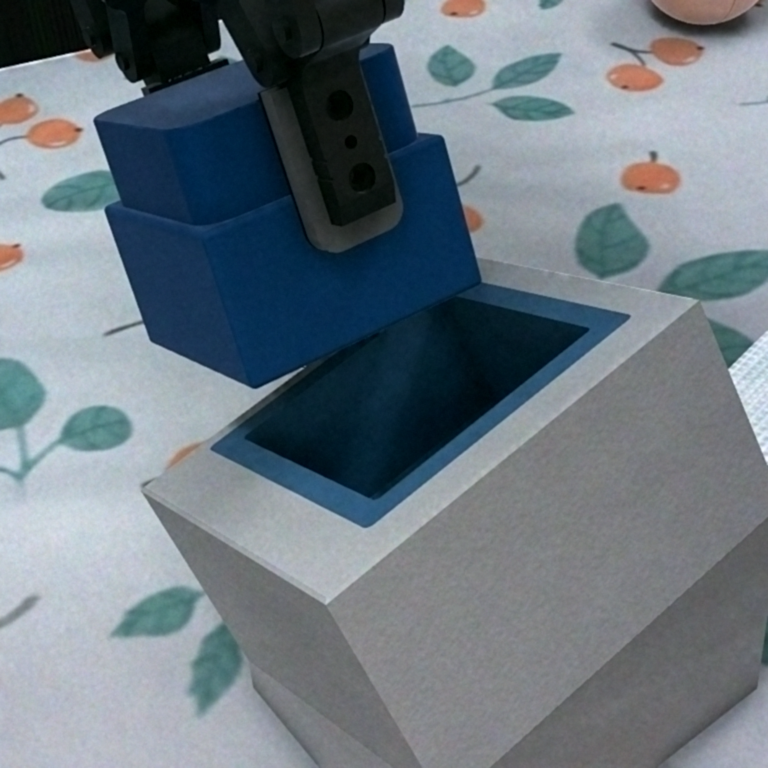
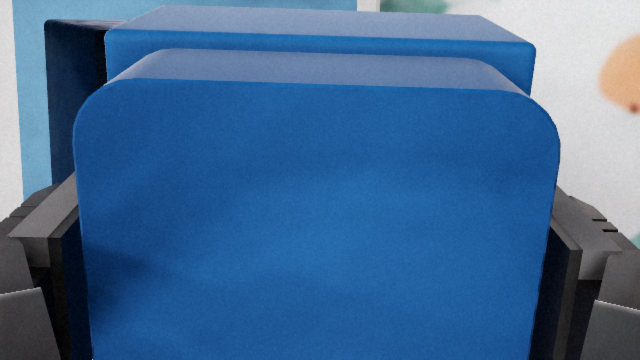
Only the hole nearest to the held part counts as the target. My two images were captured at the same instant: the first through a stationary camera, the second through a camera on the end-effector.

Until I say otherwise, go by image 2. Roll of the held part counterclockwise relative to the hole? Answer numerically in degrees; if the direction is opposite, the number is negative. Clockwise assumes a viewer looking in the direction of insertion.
-1
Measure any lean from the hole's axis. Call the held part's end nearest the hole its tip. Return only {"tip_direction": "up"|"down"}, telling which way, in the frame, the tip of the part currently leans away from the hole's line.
{"tip_direction": "up"}
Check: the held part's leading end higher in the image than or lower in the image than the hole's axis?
Higher
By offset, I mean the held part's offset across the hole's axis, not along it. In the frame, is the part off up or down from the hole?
up
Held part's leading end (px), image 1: (311, 315)
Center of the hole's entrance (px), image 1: (409, 385)
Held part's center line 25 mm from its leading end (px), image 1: (281, 219)
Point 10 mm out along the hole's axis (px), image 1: (391, 350)
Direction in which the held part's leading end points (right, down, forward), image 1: [0.27, 0.90, 0.35]
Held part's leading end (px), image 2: (317, 162)
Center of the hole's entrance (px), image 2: (187, 160)
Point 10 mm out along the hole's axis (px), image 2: (178, 166)
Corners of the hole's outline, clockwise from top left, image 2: (43, 19), (326, 21), (323, 294), (57, 291)
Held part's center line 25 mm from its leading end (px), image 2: (315, 207)
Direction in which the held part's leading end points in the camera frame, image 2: [0.01, -0.34, 0.94]
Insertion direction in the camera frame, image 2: [0.00, -0.15, 0.99]
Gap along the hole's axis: 16.0 mm
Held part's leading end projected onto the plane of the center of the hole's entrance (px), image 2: (317, 154)
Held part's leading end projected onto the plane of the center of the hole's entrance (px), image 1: (339, 368)
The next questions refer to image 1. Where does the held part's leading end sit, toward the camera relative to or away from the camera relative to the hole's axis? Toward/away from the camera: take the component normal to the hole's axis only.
Away
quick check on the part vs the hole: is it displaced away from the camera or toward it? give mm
away from the camera, 27.6 mm
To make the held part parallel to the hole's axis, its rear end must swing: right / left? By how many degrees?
11° left
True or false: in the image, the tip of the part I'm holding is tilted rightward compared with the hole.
False
